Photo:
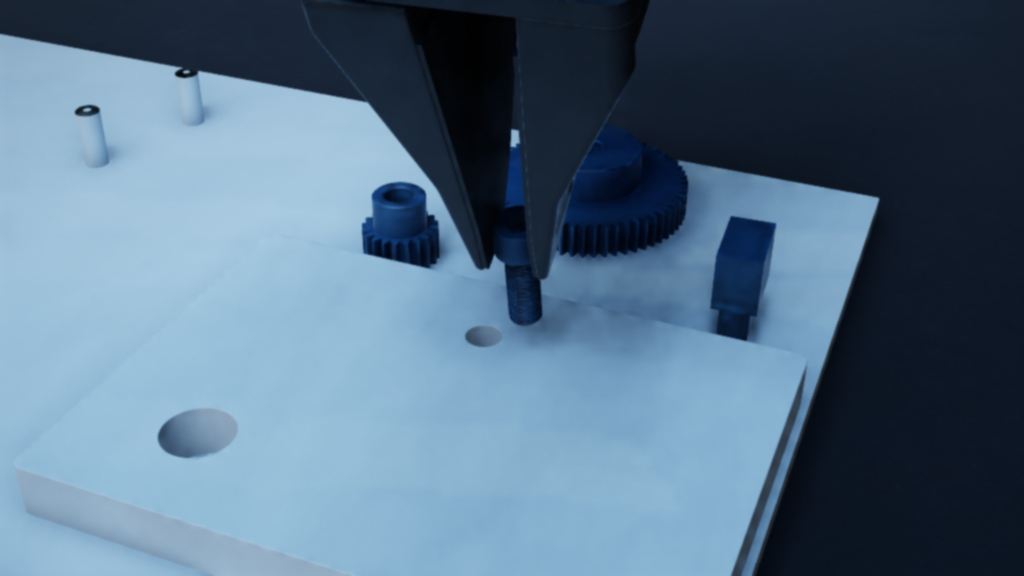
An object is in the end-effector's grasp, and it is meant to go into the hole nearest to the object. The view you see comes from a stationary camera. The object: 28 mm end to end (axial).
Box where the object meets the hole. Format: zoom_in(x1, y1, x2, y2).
zoom_in(430, 190, 640, 400)
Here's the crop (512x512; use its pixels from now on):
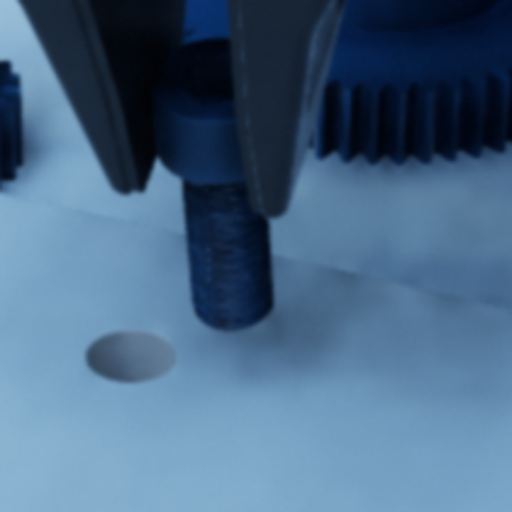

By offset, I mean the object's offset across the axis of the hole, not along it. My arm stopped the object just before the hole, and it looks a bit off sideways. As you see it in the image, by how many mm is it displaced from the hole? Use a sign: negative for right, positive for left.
-10.1 mm

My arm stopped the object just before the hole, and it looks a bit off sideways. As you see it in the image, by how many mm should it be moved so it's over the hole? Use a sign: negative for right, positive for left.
+10.1 mm

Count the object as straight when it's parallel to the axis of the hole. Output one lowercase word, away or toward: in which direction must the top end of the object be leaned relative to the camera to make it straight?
away

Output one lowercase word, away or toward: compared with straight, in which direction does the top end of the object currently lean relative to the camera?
toward

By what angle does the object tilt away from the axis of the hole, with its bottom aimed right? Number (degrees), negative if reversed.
4

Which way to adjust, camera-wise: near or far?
Far.

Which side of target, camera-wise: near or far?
Near.
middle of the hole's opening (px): (131, 355)
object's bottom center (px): (233, 302)
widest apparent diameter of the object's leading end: 82 px
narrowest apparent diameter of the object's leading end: 55 px
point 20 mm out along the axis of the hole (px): (130, 186)
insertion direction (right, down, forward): [-0.01, 0.84, 0.55]
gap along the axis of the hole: 9.9 mm
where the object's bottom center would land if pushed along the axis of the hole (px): (231, 384)
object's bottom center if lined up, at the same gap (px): (130, 273)
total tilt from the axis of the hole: 9°
